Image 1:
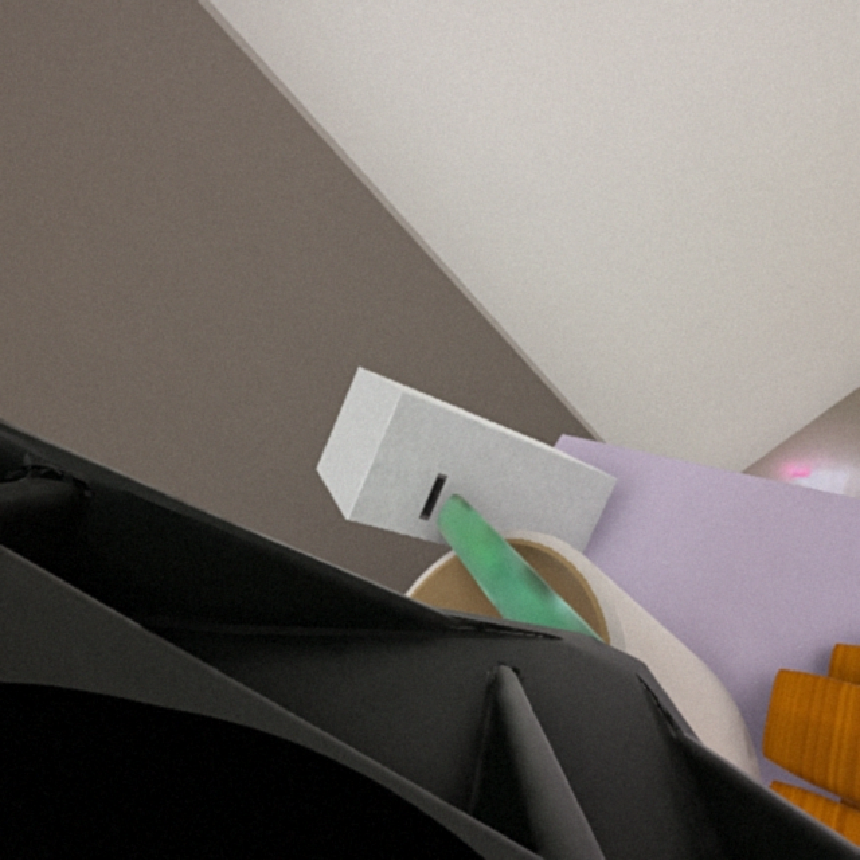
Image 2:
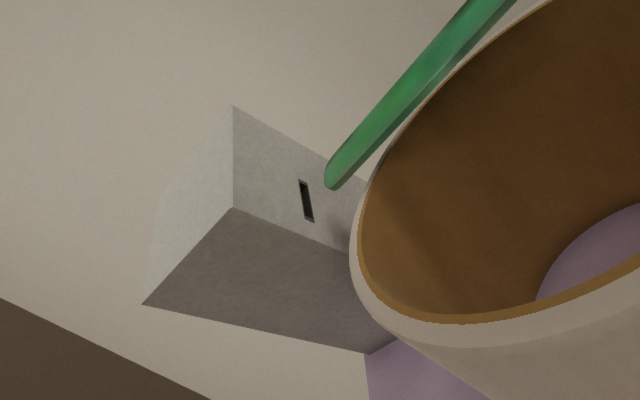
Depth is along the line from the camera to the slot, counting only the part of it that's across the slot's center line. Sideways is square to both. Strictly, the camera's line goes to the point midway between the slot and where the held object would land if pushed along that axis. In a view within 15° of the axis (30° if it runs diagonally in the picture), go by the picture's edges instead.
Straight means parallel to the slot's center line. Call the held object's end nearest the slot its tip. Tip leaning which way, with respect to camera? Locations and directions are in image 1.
Away from the camera.
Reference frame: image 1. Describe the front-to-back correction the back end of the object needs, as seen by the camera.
Leaning away from the camera
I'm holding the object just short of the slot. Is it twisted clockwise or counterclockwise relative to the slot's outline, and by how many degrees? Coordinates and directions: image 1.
Clockwise, 7 degrees.
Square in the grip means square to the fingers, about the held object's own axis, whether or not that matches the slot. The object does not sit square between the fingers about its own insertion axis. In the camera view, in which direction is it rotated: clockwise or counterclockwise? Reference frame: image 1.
Clockwise
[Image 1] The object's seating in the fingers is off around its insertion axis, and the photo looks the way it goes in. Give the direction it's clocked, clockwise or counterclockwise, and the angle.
clockwise, 10°
